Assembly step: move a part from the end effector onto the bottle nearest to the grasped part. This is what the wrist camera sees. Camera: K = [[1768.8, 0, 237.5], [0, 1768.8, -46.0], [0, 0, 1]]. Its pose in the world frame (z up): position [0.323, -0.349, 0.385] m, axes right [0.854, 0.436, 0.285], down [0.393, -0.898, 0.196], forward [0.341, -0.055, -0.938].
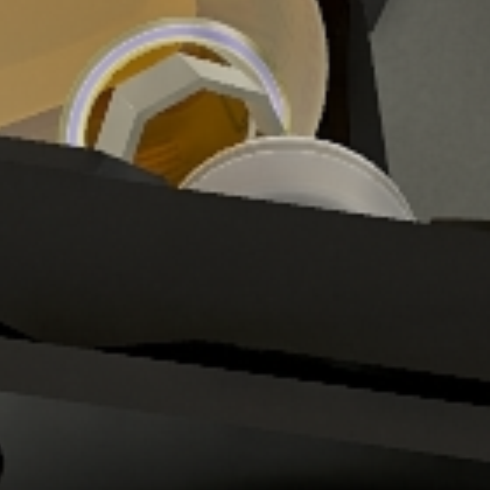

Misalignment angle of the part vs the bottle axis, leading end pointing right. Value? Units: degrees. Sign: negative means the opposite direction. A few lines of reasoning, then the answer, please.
Leading end at [287, 265]
10 mm back along its center line: [287, 302]
If it were straight, that would be at [317, 300]
The difference has a component of 28.6 px left
At about 9.16 px/mm, that's 28.6 / 9.16 = 3.1 mm
Its tail end leans asin(3.1 / 10) = 18° that way, so its leading end points right
Answer: 18
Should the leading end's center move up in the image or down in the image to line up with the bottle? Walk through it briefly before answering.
Leading end at [287, 265], bottle at [206, 168]
Gap along the axis ≈ 32.2 mm
Pushed straight on, it lands at [208, 173]
Its miss has a component of 5.6 px down in the image
Scale that way ≈ 7.53 px/mm
Offset = 5.6 / 7.53 = 0.7 mm
Answer: up
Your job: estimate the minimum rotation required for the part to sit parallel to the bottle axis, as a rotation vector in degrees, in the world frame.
[-9, 16, 0]
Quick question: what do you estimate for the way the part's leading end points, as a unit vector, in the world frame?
[0.28, 0.15, -0.95]
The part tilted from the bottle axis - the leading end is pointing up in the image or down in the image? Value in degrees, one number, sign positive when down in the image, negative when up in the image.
0
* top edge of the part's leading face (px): [288, 134]
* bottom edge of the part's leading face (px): [286, 391]
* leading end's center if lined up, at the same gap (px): [285, 259]
